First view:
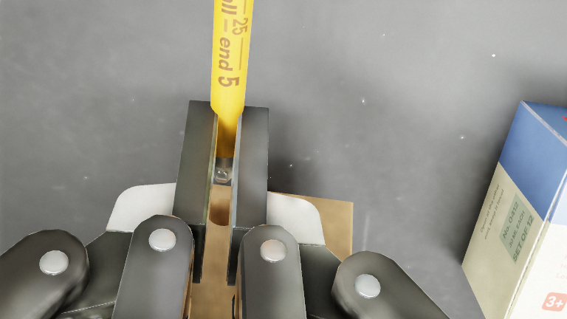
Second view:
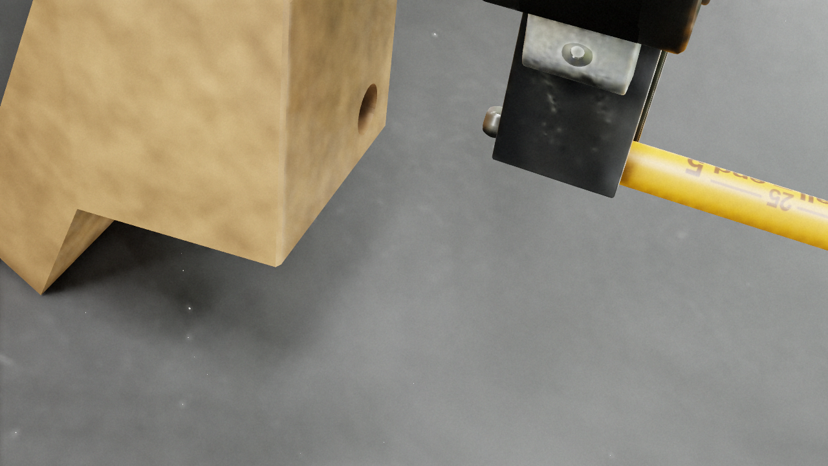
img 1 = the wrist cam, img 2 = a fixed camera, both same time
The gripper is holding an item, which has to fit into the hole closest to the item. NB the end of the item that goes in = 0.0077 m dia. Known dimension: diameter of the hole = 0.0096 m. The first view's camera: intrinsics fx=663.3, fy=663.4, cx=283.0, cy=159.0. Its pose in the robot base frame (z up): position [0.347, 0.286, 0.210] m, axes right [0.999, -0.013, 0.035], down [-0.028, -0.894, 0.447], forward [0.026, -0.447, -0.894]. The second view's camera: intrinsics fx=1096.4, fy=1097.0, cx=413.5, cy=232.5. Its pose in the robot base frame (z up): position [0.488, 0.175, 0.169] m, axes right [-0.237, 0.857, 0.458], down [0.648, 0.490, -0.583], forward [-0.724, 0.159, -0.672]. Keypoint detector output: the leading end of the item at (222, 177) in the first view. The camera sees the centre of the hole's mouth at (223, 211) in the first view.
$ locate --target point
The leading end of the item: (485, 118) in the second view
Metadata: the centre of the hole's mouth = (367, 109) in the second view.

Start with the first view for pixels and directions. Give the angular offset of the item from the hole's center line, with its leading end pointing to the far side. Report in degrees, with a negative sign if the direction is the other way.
-3

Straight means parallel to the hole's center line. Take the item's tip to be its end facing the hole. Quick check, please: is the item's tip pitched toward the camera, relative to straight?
Yes

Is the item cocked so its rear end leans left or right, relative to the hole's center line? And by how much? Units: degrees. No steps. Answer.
1° right

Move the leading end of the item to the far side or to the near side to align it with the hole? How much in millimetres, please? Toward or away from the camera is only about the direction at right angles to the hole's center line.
4 mm to the far side

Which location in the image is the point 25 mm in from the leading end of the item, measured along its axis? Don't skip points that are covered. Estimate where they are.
(226, 106)

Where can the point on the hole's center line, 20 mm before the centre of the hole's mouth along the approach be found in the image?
(225, 168)

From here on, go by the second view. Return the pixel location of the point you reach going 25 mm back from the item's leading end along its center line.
(626, 162)

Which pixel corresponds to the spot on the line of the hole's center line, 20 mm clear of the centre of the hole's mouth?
(474, 137)

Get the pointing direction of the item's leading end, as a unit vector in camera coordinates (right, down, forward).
[-0.93, -0.31, 0.17]

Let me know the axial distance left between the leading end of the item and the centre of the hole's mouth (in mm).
21

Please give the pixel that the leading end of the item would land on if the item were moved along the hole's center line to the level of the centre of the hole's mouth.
(369, 89)

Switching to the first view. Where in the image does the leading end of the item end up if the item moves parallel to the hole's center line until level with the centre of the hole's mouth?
(220, 223)
